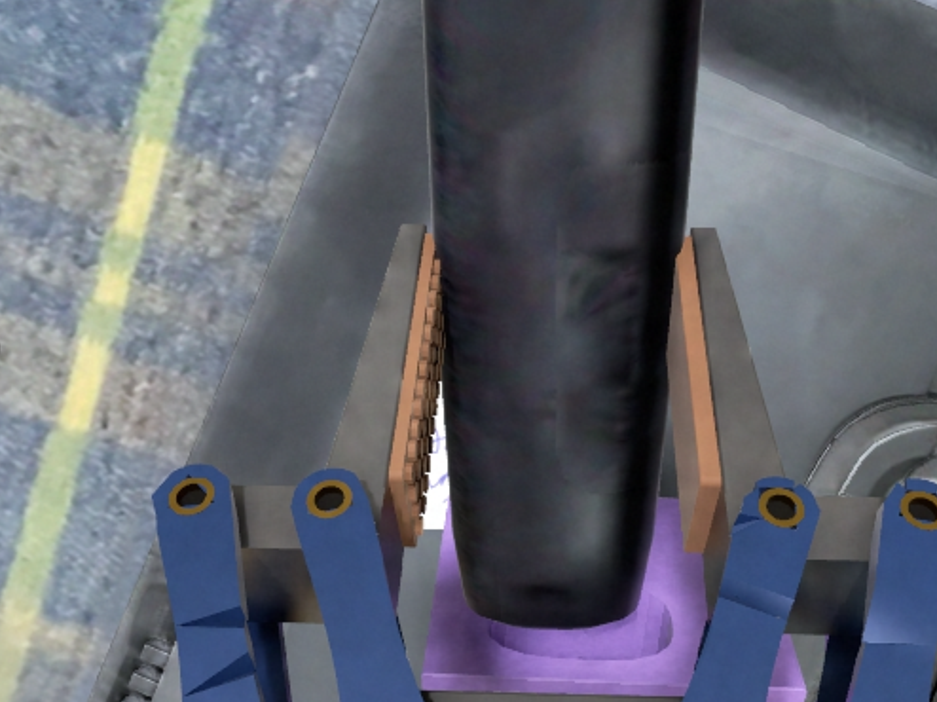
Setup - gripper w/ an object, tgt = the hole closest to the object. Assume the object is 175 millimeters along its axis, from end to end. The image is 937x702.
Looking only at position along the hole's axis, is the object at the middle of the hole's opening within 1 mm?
no

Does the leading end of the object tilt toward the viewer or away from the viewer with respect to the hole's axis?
away

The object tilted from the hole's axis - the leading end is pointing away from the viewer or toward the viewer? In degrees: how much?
5° away
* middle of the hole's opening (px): x=578, y=619

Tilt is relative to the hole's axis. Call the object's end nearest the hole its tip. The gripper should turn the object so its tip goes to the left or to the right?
So the tip goes to the left.

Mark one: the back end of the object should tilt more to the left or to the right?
right

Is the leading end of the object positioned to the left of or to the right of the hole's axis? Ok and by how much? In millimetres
7.0 mm left

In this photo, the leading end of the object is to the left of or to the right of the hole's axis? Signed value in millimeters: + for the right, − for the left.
-7.0
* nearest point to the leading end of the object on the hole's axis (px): x=580, y=597
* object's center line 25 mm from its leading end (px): x=552, y=526
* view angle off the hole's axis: 45°

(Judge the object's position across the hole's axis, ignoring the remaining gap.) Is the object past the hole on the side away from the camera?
No

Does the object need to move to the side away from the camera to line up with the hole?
Yes
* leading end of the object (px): x=551, y=601
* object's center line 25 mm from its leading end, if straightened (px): x=556, y=520
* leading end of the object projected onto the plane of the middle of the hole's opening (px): x=549, y=623
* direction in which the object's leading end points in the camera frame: [0.00, 0.81, 0.58]
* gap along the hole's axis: 7.4 mm
